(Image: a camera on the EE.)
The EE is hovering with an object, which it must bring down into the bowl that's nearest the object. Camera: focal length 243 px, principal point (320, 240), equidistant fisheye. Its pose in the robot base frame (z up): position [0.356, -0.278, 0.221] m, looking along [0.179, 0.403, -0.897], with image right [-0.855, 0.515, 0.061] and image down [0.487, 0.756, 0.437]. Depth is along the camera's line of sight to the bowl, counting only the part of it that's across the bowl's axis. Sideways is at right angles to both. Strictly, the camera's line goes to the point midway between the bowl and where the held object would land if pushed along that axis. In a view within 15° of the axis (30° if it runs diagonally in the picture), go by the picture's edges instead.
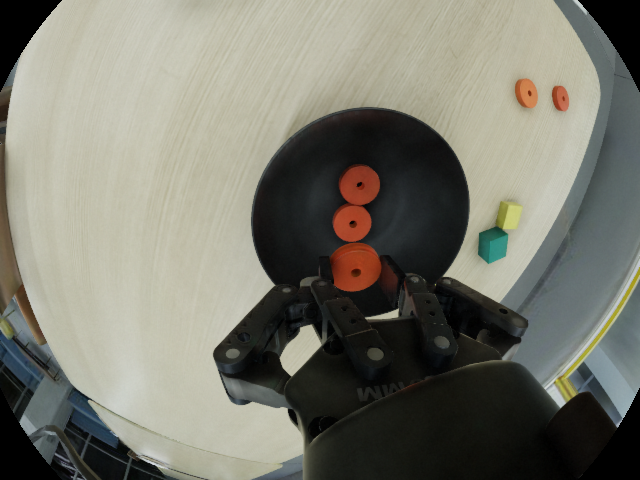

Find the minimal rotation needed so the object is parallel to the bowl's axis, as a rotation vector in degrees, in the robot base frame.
[4, -3, 0]
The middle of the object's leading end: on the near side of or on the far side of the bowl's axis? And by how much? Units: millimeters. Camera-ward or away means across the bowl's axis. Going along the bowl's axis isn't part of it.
Far side, 13 mm
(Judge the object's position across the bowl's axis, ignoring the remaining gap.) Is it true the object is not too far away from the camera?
No
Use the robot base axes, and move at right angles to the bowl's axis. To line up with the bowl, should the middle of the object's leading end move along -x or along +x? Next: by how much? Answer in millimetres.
-x, 23 mm
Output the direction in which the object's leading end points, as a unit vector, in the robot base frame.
[-0.05, -0.08, -1.00]
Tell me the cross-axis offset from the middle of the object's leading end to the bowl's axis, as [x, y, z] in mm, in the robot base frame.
[-22.8, -11.6, 0.0]
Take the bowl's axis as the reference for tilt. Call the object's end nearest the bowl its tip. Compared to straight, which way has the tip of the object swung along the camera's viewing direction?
Toward the camera
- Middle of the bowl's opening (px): (371, 231)
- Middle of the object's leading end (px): (353, 263)
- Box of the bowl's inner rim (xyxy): [253, 109, 467, 317]
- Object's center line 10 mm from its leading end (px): (355, 272)
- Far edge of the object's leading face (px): (362, 280)
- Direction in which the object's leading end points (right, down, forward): [-0.06, -0.52, 0.85]
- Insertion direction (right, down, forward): [-0.06, -0.44, 0.90]
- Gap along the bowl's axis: 8 mm
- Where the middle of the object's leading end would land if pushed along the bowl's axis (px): (351, 258)
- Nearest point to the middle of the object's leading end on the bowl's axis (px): (374, 235)
